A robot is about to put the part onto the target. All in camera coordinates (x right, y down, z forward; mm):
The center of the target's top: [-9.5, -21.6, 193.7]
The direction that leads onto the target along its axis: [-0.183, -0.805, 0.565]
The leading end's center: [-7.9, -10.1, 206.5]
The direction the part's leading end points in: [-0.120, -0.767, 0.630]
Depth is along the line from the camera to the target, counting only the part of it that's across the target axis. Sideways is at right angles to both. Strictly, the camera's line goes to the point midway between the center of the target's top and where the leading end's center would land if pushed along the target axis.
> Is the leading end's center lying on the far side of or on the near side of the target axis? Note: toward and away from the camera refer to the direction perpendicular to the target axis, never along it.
Far side
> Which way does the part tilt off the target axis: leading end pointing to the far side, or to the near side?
Far side
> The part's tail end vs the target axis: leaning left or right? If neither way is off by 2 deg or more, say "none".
Left
